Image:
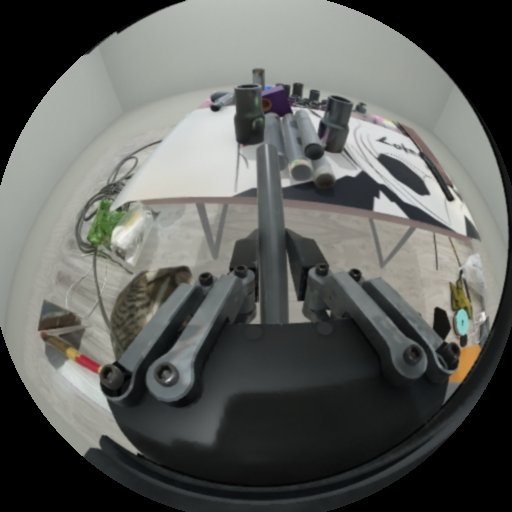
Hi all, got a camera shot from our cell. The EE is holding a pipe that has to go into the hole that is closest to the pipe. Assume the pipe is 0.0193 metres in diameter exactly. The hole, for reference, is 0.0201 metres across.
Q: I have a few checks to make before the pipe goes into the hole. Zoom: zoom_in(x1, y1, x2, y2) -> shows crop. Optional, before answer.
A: zoom_in(190, 70, 360, 240)
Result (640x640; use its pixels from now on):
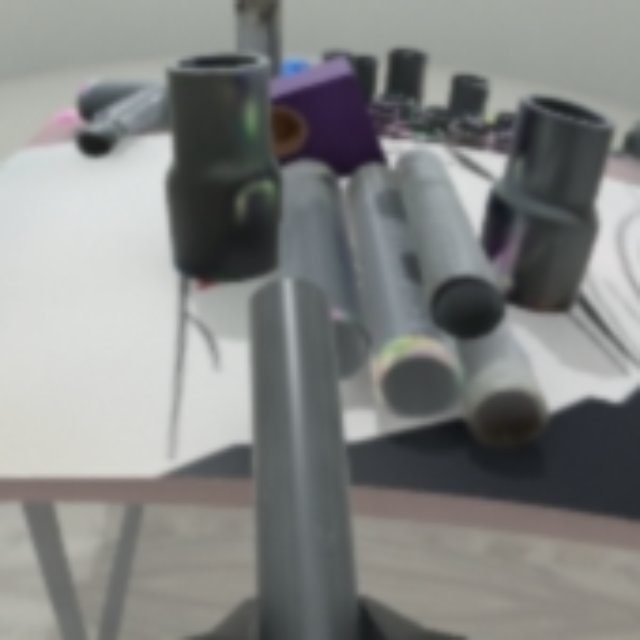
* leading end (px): (289, 305)
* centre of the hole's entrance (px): (277, 131)
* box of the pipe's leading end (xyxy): [248, 277, 330, 331]
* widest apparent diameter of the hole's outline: 49 px
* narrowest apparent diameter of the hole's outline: 41 px
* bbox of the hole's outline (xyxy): [252, 110, 301, 151]
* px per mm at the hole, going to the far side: 2.1
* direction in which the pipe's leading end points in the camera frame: [-0.02, -0.98, 0.19]
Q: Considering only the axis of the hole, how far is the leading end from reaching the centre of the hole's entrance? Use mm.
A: Can't tell exactly at this size: roughly 145 to 178 mm. A closer look would settle it.
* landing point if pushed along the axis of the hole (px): (286, 119)
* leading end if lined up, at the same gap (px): (272, 325)
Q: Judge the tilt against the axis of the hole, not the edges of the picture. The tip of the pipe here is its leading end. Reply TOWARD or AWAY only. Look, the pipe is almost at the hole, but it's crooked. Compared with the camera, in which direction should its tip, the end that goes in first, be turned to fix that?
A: AWAY
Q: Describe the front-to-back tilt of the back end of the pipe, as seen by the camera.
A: Leaning away from the camera
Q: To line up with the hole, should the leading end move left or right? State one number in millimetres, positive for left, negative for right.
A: +3.9
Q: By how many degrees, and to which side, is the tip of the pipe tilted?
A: 3° to the left
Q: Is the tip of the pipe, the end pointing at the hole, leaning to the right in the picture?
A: No
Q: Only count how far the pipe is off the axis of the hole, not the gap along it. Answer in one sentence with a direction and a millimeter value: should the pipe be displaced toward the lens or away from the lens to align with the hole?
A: It should be displaced 6.0 mm away from the lens.
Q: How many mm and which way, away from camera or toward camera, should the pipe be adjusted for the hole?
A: 6.0 mm away from the camera.
